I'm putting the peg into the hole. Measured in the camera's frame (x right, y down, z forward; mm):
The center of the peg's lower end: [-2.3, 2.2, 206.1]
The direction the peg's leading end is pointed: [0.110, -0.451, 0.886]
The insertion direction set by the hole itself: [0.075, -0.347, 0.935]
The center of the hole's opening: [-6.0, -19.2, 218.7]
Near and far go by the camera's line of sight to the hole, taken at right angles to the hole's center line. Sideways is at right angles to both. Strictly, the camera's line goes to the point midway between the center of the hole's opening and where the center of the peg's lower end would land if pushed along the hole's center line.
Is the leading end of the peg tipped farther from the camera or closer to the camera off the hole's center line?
closer

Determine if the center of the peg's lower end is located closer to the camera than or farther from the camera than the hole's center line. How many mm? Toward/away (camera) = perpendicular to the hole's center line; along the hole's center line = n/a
farther, 14 mm

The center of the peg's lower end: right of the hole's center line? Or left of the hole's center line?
right
